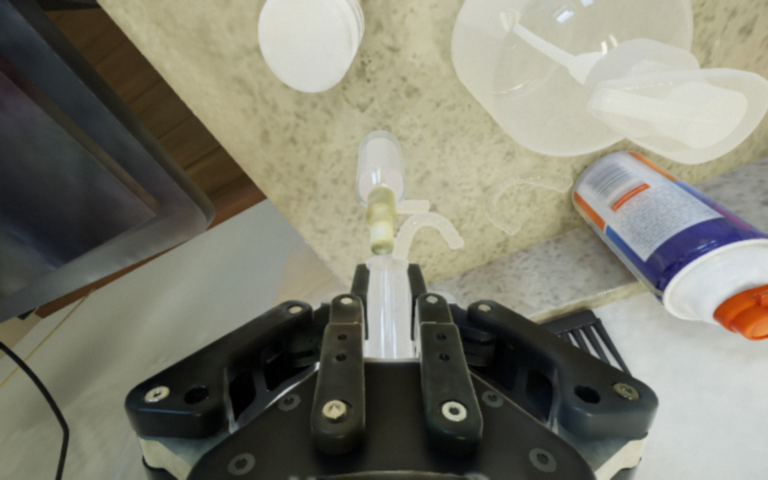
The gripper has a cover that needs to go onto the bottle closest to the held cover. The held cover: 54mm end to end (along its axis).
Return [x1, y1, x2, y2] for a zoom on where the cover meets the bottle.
[310, 180, 470, 340]
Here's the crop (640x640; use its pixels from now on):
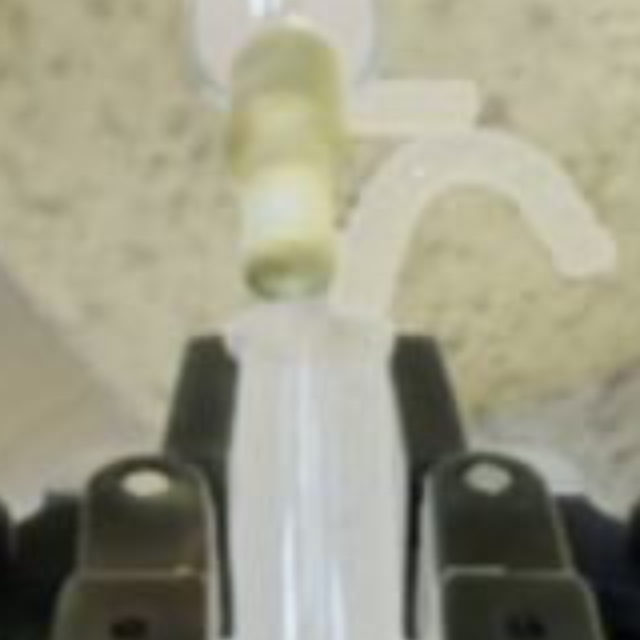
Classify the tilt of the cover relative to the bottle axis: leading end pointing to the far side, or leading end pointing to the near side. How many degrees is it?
near side, 25°
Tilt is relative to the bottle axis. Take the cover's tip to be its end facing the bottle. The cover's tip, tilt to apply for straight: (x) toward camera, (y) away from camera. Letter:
y
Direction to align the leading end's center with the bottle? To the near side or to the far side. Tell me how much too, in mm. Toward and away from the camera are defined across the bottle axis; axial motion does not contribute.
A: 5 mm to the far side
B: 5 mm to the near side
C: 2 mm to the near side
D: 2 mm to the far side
B
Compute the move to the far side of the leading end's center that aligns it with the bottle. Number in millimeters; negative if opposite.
-5
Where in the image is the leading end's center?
(308, 332)
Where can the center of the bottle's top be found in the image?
(288, 273)
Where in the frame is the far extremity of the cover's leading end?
(308, 365)
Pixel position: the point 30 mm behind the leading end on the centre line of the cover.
(313, 570)
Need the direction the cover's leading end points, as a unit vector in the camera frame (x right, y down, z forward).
[-0.01, -0.88, 0.47]
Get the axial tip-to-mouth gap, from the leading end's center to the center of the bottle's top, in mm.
5 mm
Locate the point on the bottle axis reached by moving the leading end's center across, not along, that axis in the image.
(289, 299)
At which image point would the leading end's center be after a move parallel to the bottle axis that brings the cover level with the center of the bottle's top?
(307, 306)
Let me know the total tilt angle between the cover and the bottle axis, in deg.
25°
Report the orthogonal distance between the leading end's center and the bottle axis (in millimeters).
6 mm
